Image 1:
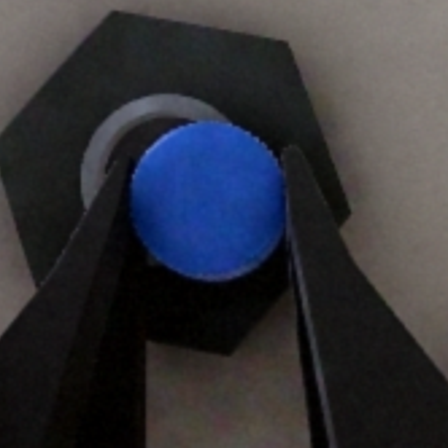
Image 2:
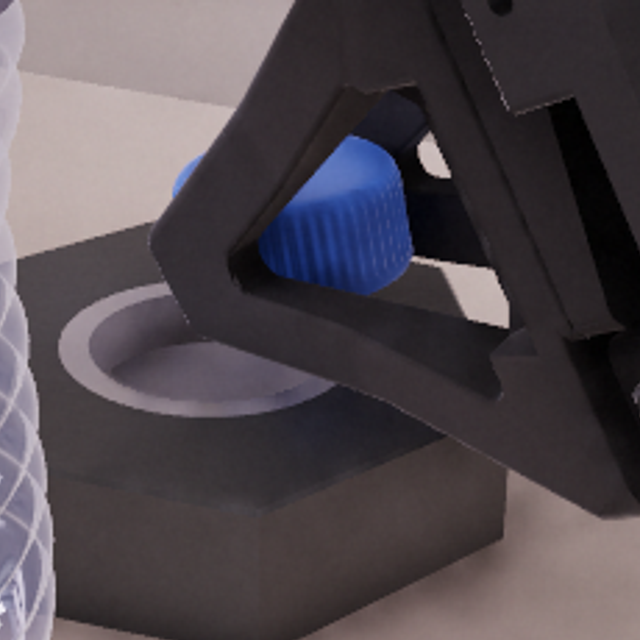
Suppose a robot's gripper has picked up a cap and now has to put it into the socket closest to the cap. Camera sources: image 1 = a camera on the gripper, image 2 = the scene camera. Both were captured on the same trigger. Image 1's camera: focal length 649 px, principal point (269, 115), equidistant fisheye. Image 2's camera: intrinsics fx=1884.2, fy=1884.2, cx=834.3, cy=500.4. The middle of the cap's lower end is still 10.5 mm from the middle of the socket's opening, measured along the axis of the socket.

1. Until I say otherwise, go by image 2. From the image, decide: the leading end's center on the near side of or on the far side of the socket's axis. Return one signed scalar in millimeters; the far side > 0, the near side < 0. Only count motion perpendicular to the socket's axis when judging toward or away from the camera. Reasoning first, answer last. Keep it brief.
Leading end at (300, 262), socket at (211, 344)
Gap along the axis ≈ 10.5 mm
Pushed straight in, it lands at (299, 331)
Its miss has a component of 13.8 px to the far side
Scale that way ≈ 3.57 px/mm
Offset = 13.8 / 3.57 = 3.9 mm
=> 3.9
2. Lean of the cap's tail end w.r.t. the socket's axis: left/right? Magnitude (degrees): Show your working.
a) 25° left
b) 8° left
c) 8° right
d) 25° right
Leading end at (300, 262)
10 mm back along its center line: (289, 192)
If it were straight, that would be at (300, 193)
The difference has a component of 11.1 px left
At about 7.99 px/mm, that's 11.1 / 7.99 = 1.4 mm
Its tail end leans asin(1.4 / 10) = 8° that way, so its leading end points right
=> b
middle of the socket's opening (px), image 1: (165, 179)
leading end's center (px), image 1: (212, 206)
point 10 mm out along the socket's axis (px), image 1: (160, 176)
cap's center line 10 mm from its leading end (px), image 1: (207, 198)
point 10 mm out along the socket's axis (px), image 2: (209, 276)
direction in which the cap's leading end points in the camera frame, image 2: [-0.01, 0.84, 0.54]
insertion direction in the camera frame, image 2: [-0.15, 0.84, 0.53]
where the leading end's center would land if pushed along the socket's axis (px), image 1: (214, 207)
